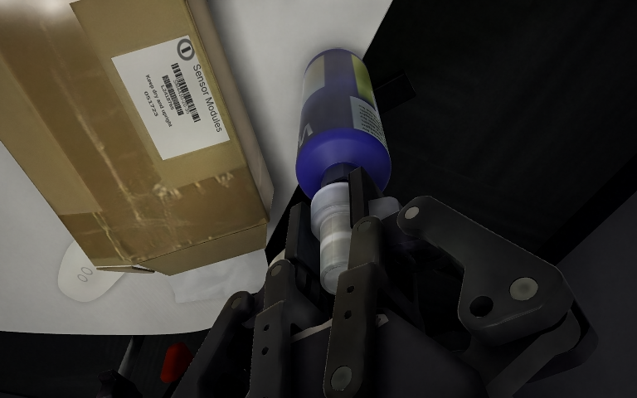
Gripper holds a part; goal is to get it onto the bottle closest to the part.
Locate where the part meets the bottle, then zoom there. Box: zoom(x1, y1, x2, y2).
zoom(270, 130, 440, 300)
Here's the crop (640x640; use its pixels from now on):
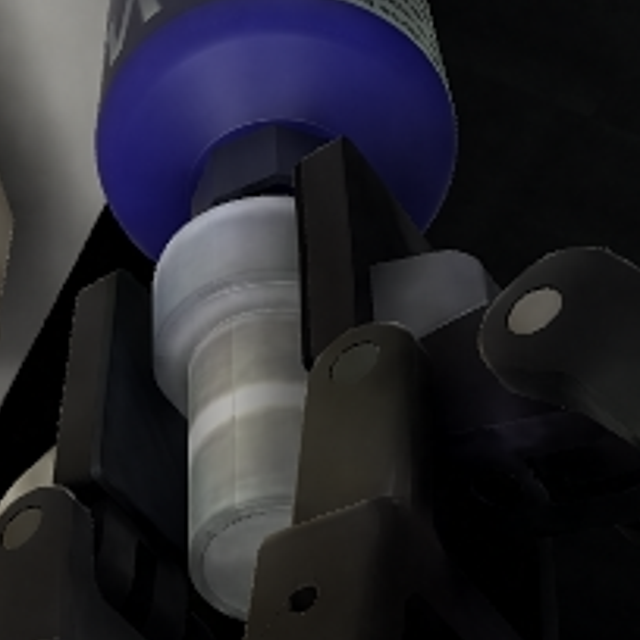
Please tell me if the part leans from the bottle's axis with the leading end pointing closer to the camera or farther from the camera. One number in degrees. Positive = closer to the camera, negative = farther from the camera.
1.4
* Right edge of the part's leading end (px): (389, 282)
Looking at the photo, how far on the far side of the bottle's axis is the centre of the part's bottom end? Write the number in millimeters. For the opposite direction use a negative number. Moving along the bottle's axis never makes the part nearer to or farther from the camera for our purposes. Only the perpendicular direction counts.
-2.2
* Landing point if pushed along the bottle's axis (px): (268, 236)
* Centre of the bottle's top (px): (281, 248)
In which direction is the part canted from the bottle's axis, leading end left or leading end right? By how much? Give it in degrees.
Right, 0.1°
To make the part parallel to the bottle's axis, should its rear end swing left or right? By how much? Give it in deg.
Right, 0.1°
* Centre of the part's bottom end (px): (270, 288)
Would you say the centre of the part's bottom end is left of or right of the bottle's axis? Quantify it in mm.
Left, 1.6 mm
